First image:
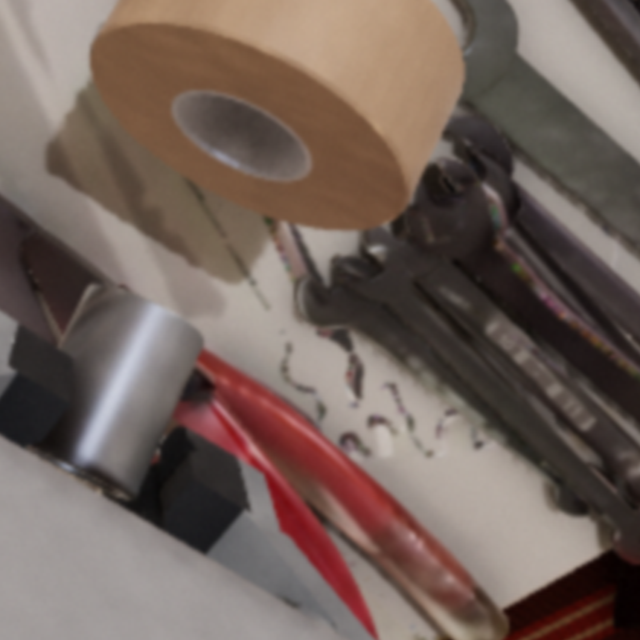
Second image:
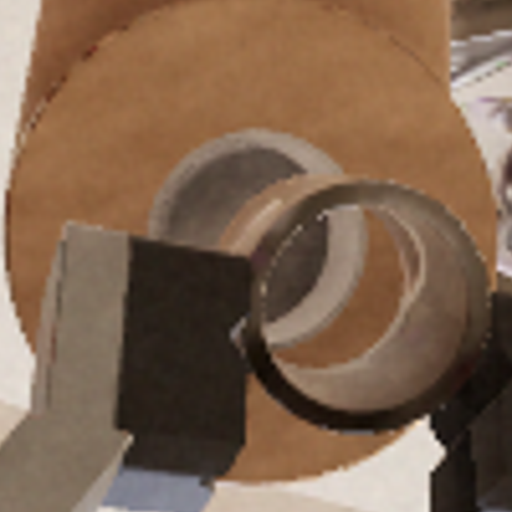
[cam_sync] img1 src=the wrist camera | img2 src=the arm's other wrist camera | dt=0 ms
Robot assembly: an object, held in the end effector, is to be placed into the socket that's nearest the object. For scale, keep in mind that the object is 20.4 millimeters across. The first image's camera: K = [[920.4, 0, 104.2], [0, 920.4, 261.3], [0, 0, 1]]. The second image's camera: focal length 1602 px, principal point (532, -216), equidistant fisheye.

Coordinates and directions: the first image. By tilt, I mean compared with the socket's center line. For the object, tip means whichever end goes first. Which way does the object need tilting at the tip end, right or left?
Right
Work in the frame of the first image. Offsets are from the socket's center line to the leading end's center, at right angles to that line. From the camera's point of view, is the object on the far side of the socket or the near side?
The near side
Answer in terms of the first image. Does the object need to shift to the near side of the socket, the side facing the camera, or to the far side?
far
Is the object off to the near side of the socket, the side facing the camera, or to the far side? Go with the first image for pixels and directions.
near
